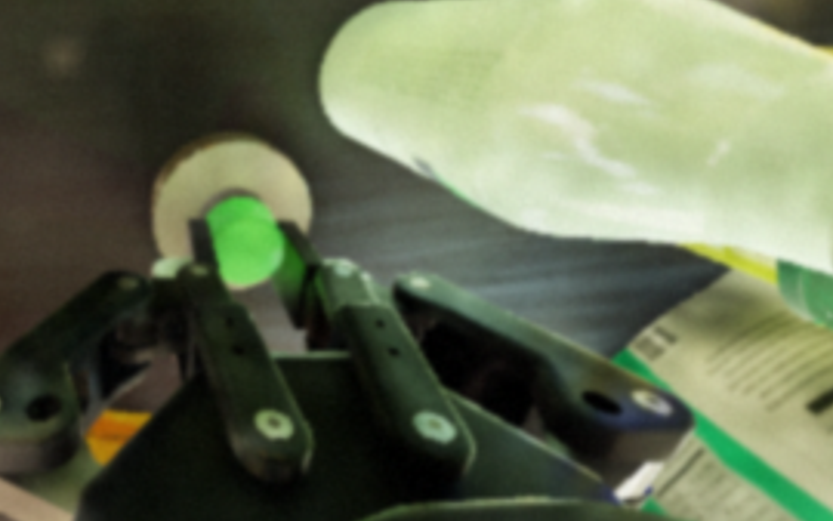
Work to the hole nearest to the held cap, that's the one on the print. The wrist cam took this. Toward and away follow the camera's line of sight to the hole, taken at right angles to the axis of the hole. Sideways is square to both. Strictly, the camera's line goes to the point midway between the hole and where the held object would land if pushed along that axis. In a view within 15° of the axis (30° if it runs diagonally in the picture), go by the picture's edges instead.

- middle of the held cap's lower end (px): (237, 229)
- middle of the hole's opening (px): (232, 221)
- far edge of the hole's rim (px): (246, 249)
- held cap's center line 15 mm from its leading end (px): (245, 248)
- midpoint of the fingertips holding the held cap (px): (238, 243)
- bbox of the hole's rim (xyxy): [197, 187, 267, 253]
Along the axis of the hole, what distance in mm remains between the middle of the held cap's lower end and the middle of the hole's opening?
Can't tell exactly from this far: roughly 0 to 19 mm. A closer look would help.
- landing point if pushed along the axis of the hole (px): (231, 217)
